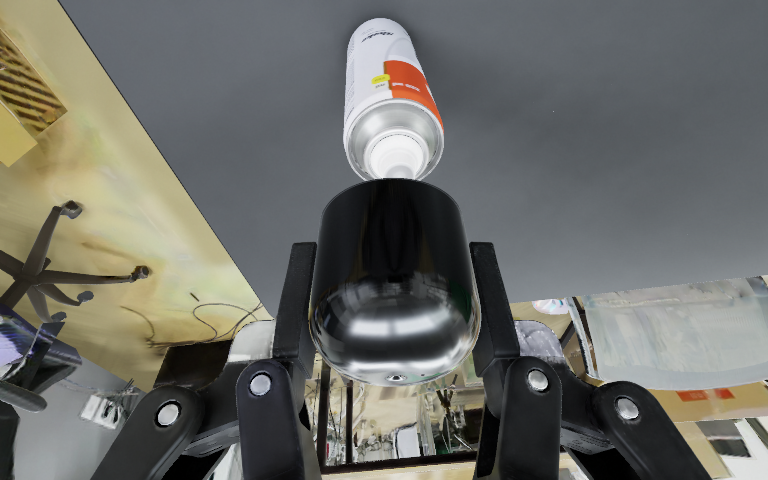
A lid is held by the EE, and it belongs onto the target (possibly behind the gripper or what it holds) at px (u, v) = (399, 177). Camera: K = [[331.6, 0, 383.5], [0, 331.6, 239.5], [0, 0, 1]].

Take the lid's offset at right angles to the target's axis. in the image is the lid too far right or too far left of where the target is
too far left

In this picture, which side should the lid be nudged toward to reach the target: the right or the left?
It should be nudged toward the right.

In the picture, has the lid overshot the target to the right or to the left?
It has overshot to the left.

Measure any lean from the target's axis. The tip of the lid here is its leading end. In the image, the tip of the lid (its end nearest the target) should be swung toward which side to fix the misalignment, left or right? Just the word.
left

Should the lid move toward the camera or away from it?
away

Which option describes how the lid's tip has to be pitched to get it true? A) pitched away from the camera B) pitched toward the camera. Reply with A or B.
A

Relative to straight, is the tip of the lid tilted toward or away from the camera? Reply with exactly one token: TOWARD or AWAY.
TOWARD
